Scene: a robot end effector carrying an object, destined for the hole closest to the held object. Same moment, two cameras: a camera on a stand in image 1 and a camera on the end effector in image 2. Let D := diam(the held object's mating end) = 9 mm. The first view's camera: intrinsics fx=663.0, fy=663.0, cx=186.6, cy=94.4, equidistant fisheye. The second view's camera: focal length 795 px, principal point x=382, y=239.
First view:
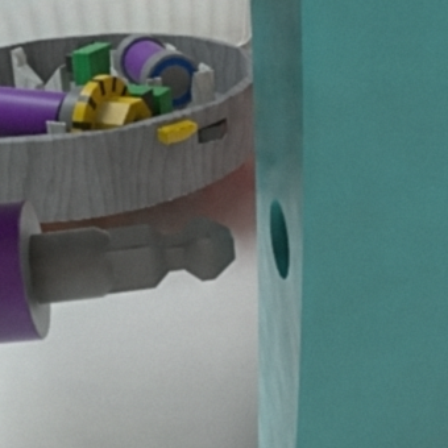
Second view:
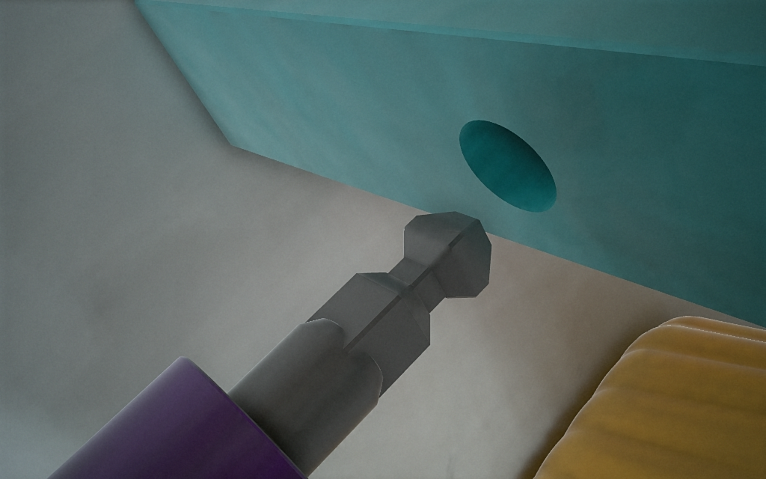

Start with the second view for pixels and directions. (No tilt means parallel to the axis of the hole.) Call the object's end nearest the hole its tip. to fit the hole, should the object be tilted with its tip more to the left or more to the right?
left
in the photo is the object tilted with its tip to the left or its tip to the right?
right
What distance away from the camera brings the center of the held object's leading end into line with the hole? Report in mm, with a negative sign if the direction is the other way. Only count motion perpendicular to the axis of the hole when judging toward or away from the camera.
0
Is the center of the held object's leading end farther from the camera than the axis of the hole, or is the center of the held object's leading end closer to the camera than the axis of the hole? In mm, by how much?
0 mm
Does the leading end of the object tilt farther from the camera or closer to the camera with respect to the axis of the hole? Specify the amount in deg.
closer, 1°
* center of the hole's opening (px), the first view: x=279, y=239
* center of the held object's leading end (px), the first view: x=233, y=243
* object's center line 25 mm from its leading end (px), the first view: x=36, y=269
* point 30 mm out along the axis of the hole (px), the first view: x=46, y=263
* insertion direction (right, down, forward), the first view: [0.99, -0.09, 0.10]
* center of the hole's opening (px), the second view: x=506, y=167
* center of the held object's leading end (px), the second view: x=474, y=227
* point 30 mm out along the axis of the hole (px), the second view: x=269, y=420
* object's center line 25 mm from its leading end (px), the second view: x=263, y=438
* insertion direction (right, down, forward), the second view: [0.66, -0.68, 0.34]
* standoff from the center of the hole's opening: 6 mm
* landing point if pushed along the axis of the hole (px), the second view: x=518, y=180
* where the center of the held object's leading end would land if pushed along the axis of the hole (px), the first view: x=281, y=237
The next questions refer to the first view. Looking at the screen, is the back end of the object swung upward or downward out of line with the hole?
downward
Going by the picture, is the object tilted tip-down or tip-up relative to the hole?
tip-up
